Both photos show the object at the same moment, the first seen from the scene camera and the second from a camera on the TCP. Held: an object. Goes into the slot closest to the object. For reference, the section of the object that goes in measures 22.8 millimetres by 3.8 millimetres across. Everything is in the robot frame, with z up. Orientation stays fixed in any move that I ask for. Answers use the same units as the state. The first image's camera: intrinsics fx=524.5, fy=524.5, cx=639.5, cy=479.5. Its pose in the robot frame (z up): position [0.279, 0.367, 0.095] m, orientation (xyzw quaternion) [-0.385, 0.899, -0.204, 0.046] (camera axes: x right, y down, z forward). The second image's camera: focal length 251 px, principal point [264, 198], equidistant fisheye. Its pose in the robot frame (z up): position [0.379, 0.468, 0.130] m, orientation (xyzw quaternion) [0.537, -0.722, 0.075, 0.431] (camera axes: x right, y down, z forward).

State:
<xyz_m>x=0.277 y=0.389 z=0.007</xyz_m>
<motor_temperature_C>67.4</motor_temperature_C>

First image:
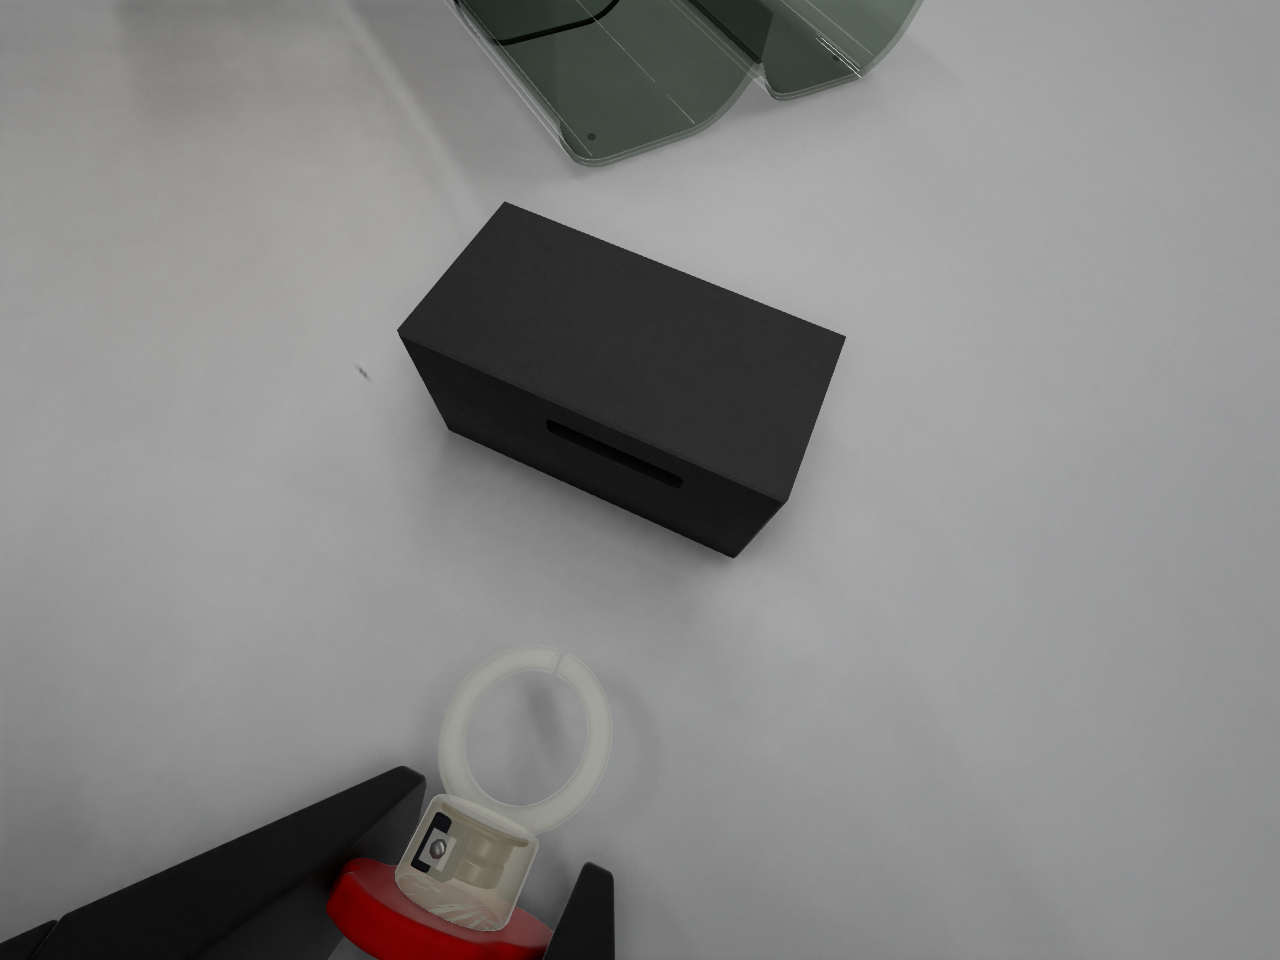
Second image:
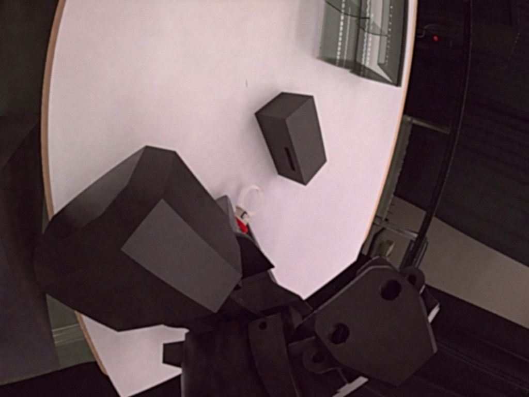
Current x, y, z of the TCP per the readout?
x=0.277 y=0.389 z=0.007
